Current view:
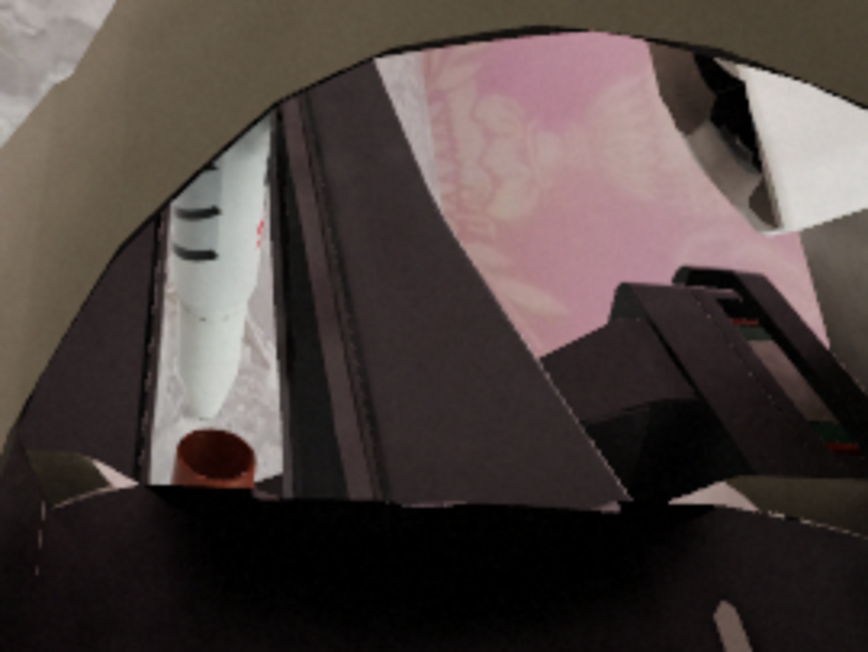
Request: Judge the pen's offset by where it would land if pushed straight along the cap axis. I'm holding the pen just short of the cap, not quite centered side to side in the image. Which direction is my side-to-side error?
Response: Leftward.

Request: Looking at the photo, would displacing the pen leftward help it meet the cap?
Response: No

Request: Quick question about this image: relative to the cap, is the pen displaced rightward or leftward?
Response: It's displaced leftward.

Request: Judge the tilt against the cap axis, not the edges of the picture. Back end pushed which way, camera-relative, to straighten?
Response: Away from the camera.
